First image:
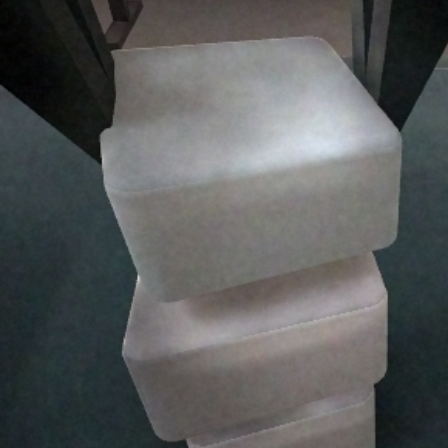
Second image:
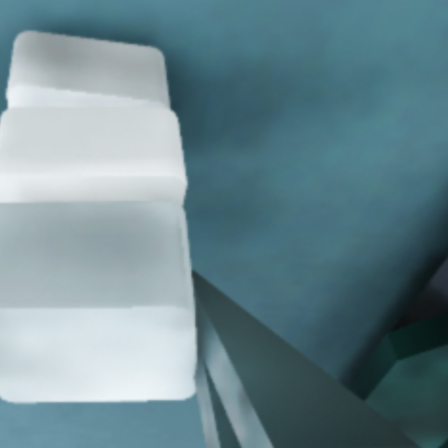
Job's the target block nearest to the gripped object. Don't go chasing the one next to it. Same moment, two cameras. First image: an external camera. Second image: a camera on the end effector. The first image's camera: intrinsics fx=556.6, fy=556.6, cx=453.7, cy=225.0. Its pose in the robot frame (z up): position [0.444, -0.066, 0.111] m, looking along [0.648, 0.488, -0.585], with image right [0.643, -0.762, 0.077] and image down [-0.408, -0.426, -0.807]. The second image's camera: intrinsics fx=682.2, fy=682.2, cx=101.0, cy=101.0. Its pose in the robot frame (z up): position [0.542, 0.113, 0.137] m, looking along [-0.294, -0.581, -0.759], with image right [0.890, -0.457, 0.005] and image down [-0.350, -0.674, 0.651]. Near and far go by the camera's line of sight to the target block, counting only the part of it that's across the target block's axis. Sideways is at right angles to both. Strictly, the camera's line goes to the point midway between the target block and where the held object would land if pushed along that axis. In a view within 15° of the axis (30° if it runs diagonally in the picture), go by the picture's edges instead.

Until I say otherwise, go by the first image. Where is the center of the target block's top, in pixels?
[257, 253]
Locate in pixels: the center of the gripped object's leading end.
[258, 200]
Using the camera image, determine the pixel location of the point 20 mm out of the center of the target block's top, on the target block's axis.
[241, 156]
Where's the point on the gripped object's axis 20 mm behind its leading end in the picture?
[242, 102]
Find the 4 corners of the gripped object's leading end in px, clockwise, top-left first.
[125, 158], [329, 125], [403, 245], [148, 314]
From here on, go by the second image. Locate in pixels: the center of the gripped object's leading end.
[89, 255]
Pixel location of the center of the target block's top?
[81, 240]
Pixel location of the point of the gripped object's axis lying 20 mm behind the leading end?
[87, 352]
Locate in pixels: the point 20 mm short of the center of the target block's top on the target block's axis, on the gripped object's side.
[80, 323]
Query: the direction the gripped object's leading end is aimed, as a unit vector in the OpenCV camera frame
[0.01, -0.72, 0.69]
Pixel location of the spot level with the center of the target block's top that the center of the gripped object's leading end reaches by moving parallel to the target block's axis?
[89, 224]
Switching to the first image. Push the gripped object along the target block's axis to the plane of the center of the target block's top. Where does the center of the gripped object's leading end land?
[263, 234]
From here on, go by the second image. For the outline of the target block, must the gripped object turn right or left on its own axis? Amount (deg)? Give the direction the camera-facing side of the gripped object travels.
right, 6 degrees
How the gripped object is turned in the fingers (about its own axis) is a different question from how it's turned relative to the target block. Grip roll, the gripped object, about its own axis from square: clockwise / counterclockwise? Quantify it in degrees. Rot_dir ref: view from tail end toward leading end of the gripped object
counterclockwise, 6 degrees
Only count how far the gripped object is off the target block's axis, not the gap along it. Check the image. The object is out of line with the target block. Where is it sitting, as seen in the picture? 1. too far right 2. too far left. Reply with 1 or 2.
1
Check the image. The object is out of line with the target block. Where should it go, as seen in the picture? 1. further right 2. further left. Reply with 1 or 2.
2
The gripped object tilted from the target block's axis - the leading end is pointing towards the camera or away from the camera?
towards
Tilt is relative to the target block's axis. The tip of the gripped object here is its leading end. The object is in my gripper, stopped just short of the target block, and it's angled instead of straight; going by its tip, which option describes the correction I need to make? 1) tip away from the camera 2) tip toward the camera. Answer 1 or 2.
1
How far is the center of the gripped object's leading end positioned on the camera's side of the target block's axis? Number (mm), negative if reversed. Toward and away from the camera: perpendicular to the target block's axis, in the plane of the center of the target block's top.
5.4
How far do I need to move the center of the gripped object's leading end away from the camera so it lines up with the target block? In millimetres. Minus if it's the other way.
5.4
